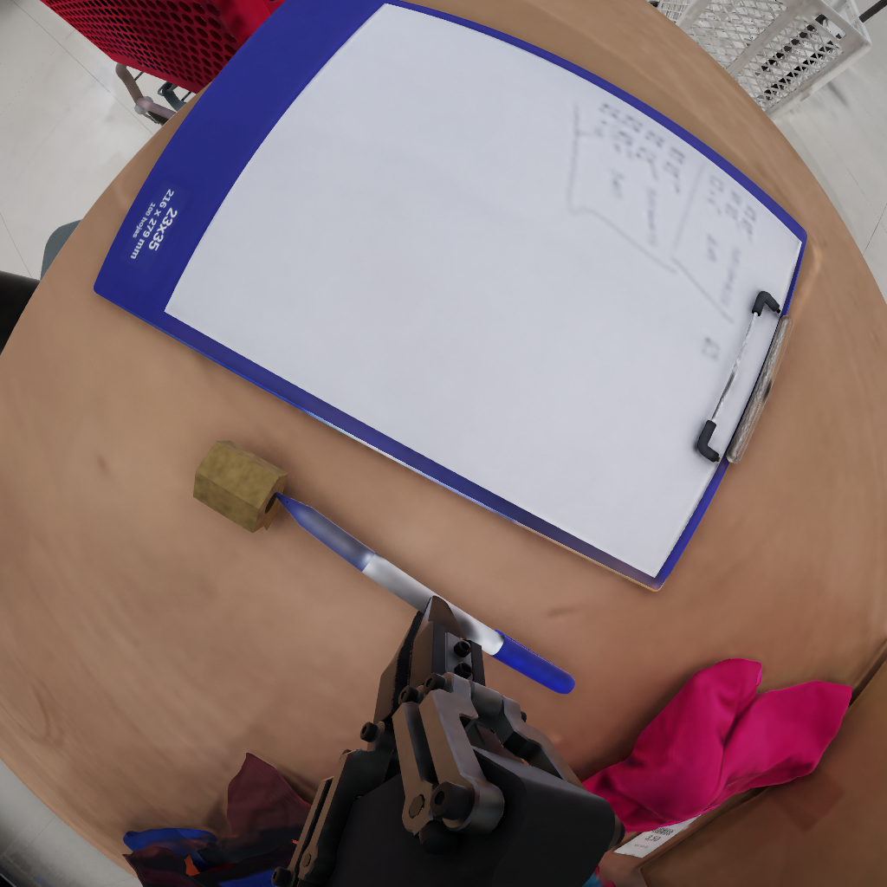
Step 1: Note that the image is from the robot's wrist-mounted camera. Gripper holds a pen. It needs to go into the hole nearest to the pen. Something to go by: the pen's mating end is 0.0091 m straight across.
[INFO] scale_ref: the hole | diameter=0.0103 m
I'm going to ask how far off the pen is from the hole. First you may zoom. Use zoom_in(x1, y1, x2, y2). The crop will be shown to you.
zoom_in(240, 450, 340, 550)
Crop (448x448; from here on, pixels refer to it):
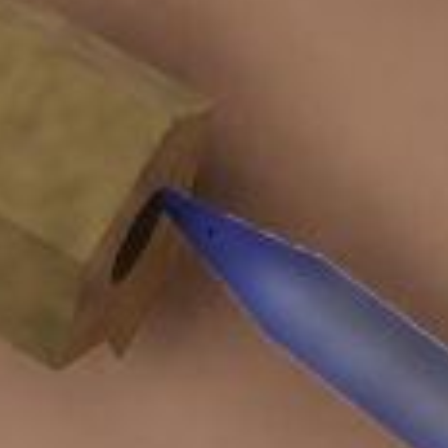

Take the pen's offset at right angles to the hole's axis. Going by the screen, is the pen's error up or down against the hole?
The error is up on the screen.

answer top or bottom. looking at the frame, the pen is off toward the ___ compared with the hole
top

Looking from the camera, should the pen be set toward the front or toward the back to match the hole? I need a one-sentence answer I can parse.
It should be set toward the back.

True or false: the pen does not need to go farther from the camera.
False

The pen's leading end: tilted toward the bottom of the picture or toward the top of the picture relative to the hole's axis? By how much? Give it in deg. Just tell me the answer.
9 deg up

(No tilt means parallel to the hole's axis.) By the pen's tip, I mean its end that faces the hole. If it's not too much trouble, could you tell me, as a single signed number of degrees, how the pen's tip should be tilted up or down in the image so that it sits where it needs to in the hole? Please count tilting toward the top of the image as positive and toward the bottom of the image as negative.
-9°
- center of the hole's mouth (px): (138, 236)
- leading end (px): (159, 192)
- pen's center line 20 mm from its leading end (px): (329, 324)
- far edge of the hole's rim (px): (148, 241)
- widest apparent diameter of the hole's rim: 109 px
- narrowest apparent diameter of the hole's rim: 23 px
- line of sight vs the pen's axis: 79 deg
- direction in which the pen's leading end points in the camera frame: [-0.81, -0.59, -0.04]

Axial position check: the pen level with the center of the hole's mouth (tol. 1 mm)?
yes
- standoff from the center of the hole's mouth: 0.4 mm
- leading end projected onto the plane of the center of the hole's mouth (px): (155, 189)
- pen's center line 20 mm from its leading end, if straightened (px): (346, 296)
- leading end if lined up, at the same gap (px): (142, 238)
